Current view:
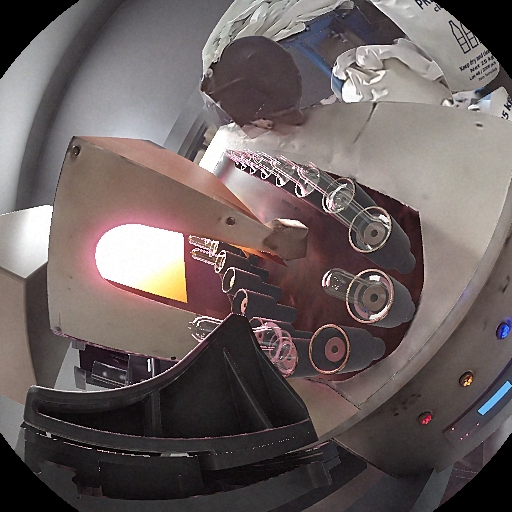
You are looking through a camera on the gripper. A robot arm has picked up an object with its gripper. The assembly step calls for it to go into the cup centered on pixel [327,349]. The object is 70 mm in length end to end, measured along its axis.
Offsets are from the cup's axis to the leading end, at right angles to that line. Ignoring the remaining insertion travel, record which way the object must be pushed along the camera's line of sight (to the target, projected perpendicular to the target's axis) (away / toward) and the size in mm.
Toward, 23 mm

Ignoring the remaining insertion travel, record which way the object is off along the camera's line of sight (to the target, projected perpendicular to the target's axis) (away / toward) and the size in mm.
Away, 23 mm

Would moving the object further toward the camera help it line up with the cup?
Yes

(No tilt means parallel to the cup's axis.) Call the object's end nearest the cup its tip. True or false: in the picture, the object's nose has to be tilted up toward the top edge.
True

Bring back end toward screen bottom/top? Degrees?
Toward screen bottom, 4°

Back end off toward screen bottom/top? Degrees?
Toward screen top, 4°
